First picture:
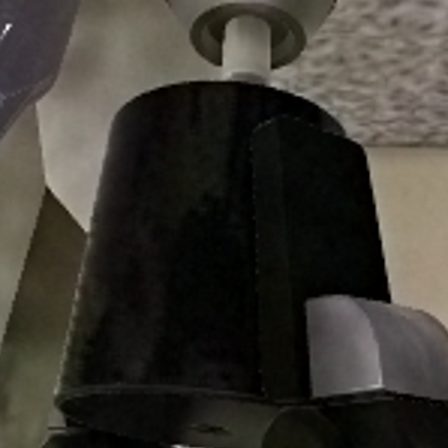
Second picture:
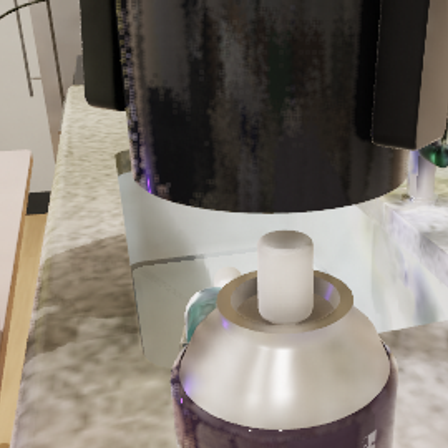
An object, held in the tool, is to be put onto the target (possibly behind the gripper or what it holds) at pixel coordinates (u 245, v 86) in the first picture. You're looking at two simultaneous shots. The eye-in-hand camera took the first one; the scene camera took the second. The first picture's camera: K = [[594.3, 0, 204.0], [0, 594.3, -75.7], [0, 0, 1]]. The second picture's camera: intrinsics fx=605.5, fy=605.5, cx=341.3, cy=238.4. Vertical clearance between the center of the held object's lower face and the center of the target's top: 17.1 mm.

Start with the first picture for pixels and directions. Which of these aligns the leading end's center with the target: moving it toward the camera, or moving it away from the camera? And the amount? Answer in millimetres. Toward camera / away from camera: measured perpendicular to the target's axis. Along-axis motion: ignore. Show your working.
The first picture: leading end at [228, 147], target at [245, 86]
The second picture: leading end at [273, 165], target at [285, 238]
Let g be the gap along the axis, d the offset away from the first picture's camera, and s the offset to the right in the first picture
s ≈ -3.3 mm
In the first picture it looks 13.0 mm out along the axis: 0.84 g + 0.54 d + 0.01 s = 13.0
In the second picture it looks -2.1 mm across the axis (right is positive): 0.99 d - 0.16 s = -2.1
Solving: g = 17.2 mm, d = -2.7 mm
=> Away, 2.7 mm
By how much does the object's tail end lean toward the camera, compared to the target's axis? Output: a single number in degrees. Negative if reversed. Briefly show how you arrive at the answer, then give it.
If it were straight, the object would be seen about 63° from end-on
It's seen about 63° from end-on
Its tail end leans 63 - 63 = 0°
=> 0
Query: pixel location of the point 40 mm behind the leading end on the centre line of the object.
[214, 371]
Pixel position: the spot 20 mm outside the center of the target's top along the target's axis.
[242, 166]
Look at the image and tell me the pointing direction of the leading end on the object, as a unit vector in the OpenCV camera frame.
[0.09, -0.67, 0.74]
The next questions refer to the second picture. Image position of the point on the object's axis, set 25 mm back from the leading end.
[271, 29]
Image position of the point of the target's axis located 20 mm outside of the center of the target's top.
[284, 146]
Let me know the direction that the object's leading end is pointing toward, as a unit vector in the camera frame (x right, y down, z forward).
[-0.03, 0.92, 0.40]
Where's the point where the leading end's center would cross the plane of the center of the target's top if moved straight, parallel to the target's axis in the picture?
[274, 245]
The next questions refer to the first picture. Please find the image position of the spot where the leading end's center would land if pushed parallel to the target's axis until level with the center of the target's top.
[232, 79]
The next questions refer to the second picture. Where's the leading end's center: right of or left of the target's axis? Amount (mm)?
Left, 2.1 mm
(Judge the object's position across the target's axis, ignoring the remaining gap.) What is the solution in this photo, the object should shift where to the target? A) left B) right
B
